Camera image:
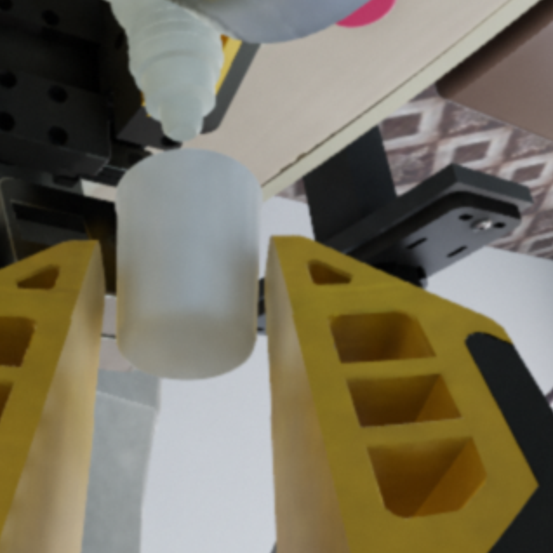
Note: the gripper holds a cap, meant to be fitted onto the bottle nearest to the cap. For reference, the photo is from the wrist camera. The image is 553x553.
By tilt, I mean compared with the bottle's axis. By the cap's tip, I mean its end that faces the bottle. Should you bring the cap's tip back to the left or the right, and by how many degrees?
The left, 5°
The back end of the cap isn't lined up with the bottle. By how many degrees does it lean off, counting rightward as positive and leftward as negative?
-5°
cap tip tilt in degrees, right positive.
5
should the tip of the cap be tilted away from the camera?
no
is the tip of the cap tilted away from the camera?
yes
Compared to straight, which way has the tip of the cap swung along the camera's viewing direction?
Away from the camera
